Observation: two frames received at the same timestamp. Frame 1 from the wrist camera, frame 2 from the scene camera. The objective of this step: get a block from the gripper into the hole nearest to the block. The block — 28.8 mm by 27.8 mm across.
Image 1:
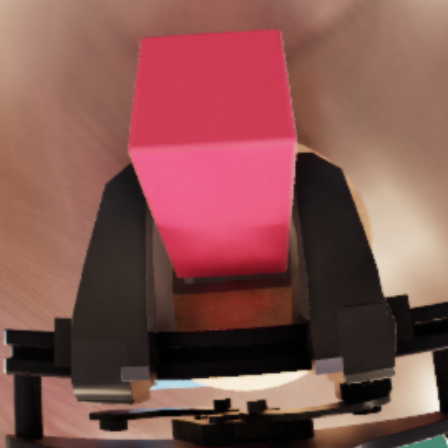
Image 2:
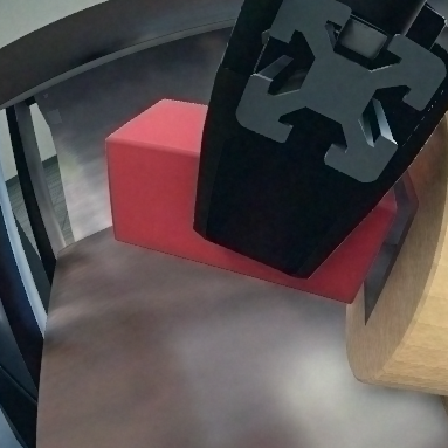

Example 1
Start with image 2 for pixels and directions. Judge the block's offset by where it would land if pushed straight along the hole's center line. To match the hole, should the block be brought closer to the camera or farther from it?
Farther

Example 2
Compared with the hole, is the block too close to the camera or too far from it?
Too close

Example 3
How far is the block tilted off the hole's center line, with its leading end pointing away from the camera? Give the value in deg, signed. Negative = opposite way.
1.7

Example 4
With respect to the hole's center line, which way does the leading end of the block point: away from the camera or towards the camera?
away
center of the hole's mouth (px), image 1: [237, 233]
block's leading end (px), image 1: [229, 230]
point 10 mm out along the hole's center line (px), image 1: [234, 214]
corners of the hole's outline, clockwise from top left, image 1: [183, 195], [285, 186], [298, 274], [184, 284]
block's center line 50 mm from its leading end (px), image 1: [214, 118]
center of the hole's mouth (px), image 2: [383, 226]
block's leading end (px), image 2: [373, 226]
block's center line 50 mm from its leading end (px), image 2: [173, 173]
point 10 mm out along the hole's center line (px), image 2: [344, 217]
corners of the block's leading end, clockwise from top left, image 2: [389, 153], [402, 211], [352, 307], [354, 236]
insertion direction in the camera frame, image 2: [0.98, 0.19, -0.03]
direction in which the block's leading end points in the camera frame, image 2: [0.96, 0.27, 0.02]
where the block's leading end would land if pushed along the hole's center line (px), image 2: [384, 229]
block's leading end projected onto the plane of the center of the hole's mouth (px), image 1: [230, 235]

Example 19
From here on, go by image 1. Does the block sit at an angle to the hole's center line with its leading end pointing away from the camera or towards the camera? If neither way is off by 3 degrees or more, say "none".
away

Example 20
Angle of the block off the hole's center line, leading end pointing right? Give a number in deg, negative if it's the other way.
-0.7
